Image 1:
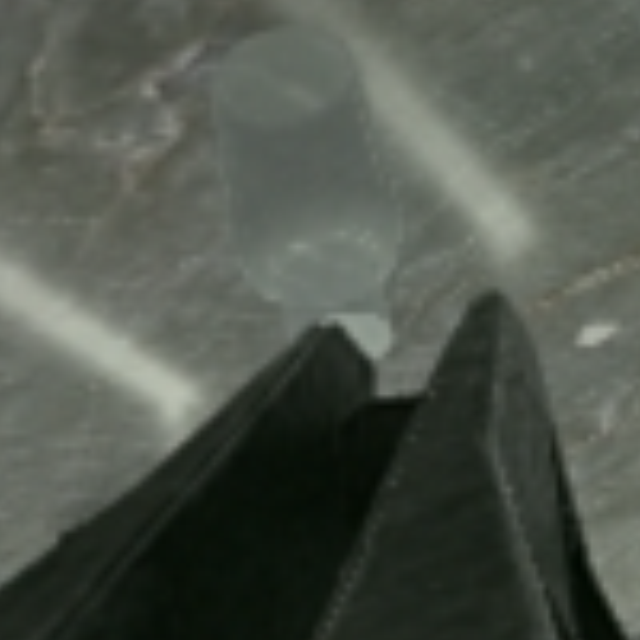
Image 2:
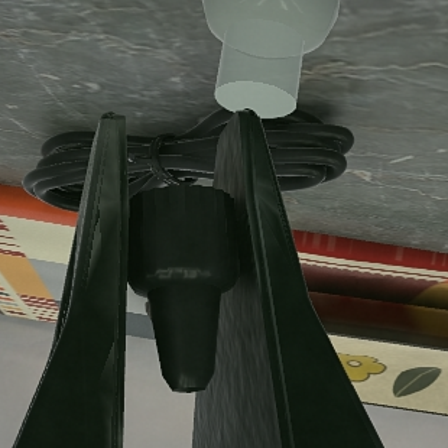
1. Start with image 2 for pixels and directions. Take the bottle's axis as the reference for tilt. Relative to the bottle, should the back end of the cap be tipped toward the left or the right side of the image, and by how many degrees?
Toward the left side, 12 degrees
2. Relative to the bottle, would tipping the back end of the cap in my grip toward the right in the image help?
No
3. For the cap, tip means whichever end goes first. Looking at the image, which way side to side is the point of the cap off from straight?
Left
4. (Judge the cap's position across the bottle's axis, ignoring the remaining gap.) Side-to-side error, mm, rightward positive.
-8.2 mm
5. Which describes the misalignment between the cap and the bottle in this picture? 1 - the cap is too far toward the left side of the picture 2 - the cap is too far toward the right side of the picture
1
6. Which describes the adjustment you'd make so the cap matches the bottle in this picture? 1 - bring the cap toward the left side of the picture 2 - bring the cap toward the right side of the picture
2
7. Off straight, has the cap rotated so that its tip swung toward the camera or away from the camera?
Away from the camera
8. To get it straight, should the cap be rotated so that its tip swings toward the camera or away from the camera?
Toward the camera
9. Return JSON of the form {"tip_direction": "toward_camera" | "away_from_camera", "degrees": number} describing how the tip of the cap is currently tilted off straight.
{"tip_direction": "away_from_camera", "degrees": 2}
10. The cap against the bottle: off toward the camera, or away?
away
